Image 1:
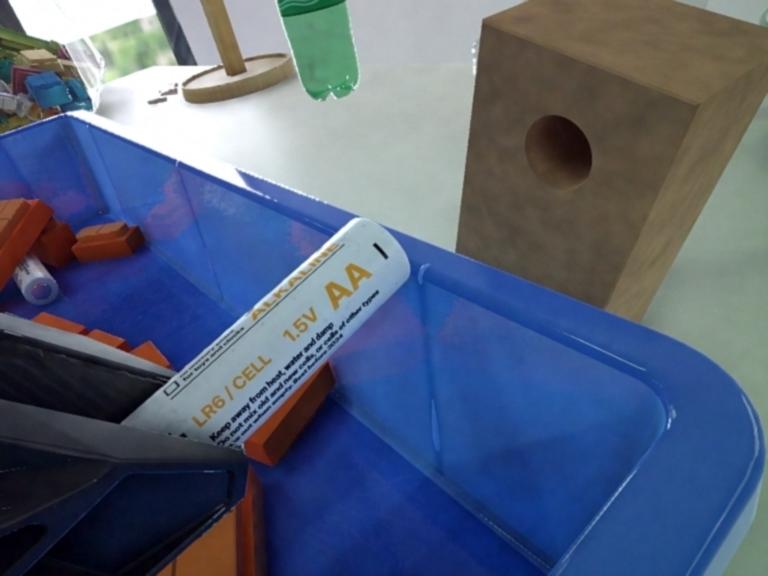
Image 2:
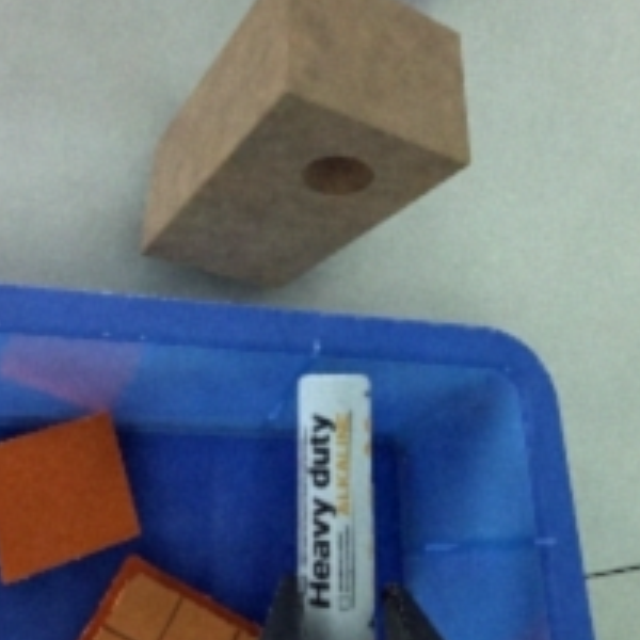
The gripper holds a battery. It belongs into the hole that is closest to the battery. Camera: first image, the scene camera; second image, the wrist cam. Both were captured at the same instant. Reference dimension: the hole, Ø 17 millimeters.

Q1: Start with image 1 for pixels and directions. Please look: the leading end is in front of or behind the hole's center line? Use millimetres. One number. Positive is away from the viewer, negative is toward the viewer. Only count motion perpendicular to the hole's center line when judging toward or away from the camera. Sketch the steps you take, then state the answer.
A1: Image 1: leading end at (382, 247), hole at (556, 153)
Image 2: leading end at (333, 376), hole at (337, 176)
Let g be the gap along the axis, d the offset away from image 1's camera, and s the offset downward in image 1
s ≈ -2.1 mm
In image 1 it looks 32.1 mm out along the axis: 0.67 g + 0.74 d + 0.01 s = 32.1
In image 2 it looks -0.2 mm across the axis (right is positive): -0.95 d + 0.32 s = -0.2
Solving: g = 48.5 mm, d = -0.5 mm
Answer: -0.5

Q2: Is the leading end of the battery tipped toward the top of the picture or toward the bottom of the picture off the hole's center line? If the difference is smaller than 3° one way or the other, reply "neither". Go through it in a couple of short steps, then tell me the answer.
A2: Leading end at (382, 247)
30 mm back along its center line: (252, 368)
If it were straight, that would be at (230, 338)
The difference has a component of 37.3 px toward the bottom of the picture
At about 6.57 px/mm, that's 37.3 / 6.57 = 5.7 mm
Its back end leans asin(5.7 / 30) = 11° that way, so its leading end points toward the top of the picture
Answer: Up
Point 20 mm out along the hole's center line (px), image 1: (495, 192)
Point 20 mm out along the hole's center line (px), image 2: (336, 253)
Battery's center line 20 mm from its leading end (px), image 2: (335, 480)
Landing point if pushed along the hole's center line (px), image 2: (336, 171)
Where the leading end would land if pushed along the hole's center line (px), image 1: (553, 144)

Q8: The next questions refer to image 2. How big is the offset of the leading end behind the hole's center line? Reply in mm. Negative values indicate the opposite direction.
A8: -2.1

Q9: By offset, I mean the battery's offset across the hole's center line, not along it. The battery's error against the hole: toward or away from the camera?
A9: Toward
